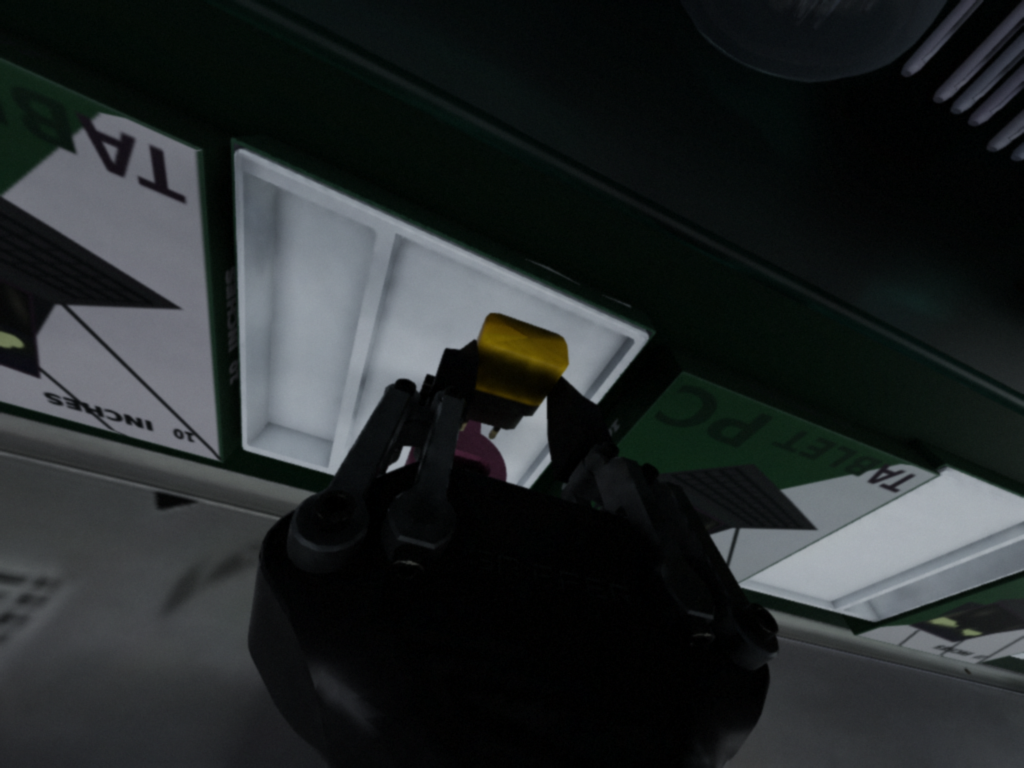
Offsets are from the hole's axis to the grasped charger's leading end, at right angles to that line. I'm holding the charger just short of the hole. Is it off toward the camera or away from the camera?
It's off toward the camera.

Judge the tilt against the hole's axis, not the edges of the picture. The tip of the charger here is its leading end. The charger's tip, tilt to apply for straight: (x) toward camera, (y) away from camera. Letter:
x

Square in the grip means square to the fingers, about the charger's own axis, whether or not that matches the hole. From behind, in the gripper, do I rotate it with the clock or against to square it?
with

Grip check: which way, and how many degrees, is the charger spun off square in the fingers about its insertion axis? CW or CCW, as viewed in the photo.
CCW 3°

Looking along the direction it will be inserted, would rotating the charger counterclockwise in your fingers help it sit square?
No
